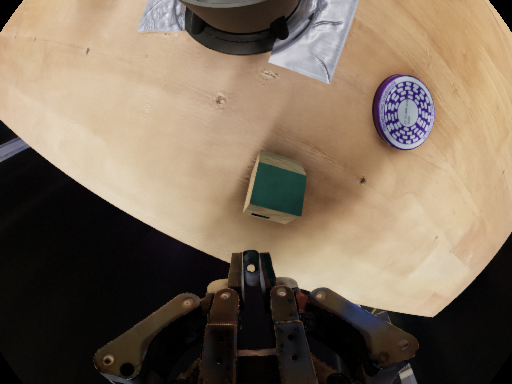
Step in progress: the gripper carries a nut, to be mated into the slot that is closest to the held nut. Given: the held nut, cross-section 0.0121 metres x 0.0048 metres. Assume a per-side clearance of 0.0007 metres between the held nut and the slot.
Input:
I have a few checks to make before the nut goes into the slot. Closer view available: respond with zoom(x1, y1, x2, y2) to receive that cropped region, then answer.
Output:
zoom(210, 200, 320, 310)
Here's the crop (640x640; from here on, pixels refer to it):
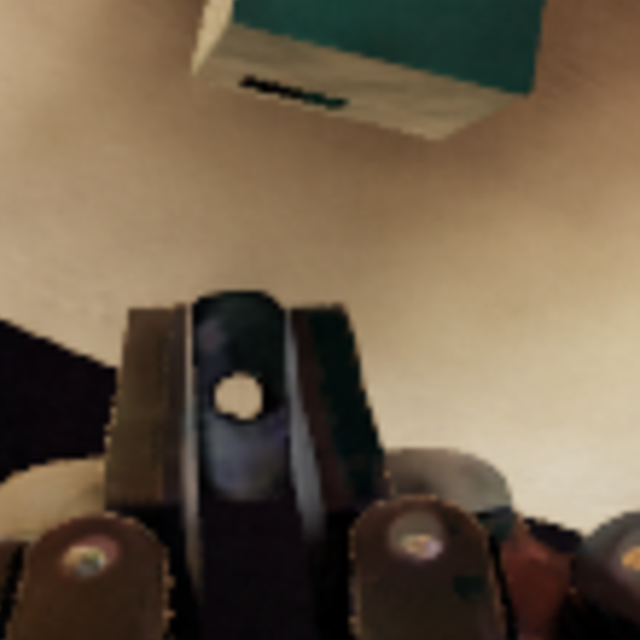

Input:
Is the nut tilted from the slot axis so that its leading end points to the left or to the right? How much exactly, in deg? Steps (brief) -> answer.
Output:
Leading end at (233, 291)
20 mm back along its center line: (241, 454)
If it were straight, that would be at (198, 451)
The difference has a component of 42.5 px to the right
At about 8.37 px/mm, that's 42.5 / 8.37 = 5.1 mm
Its rear end leans asin(5.1 / 20) = 15° that way, so its leading end points to the left
Answer: Left, 15°

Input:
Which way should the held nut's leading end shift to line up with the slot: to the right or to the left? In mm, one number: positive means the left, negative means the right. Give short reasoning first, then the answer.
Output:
Leading end at (233, 291), slot at (293, 93)
Gap along the axis ≈ 25.3 mm
Pushed straight in, it lands at (274, 94)
Its miss has a component of 18.2 px to the left
Scale that way ≈ 8.03 px/mm
Offset = 18.2 / 8.03 = 2.3 mm
Answer: -2.3
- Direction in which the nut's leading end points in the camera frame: [-0.05, -0.95, 0.32]
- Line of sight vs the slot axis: 77°
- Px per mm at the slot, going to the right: 8.1
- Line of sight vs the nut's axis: 87°
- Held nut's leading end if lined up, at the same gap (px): (251, 294)
